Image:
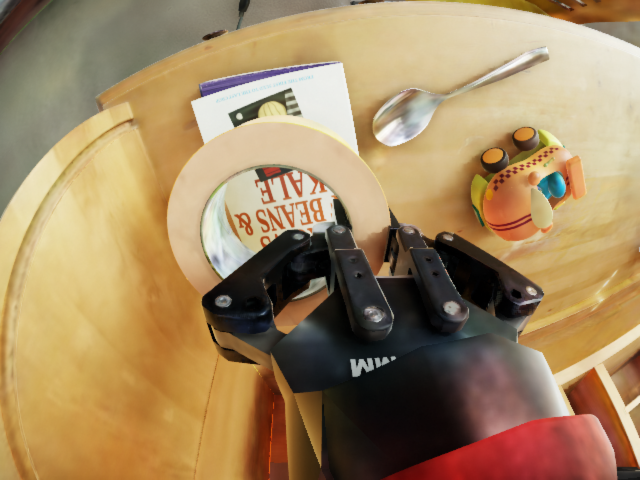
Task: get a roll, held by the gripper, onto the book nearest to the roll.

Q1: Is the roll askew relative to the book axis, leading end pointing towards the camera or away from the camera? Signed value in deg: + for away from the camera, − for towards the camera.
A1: 5
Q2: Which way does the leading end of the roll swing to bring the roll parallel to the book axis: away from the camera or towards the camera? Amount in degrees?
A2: Towards, 5 degrees
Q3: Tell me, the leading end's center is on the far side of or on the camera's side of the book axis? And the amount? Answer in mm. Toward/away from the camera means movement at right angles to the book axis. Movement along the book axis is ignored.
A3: Camera's side, 4 mm
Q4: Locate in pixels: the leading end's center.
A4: (281, 208)
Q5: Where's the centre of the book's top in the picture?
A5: (293, 196)
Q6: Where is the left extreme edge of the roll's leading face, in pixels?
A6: (194, 195)
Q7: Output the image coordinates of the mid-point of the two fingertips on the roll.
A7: (356, 214)
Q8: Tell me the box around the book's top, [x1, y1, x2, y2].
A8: [189, 60, 375, 292]
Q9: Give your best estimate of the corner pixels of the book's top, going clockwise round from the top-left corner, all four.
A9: (189, 101), (343, 60), (375, 273), (263, 292)
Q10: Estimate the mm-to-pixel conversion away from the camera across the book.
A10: 1.2
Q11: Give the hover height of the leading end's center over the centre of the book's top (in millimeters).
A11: 29 mm
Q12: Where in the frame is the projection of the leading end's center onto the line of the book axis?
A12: (291, 214)
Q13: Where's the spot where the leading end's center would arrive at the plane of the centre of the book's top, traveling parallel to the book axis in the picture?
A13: (284, 190)
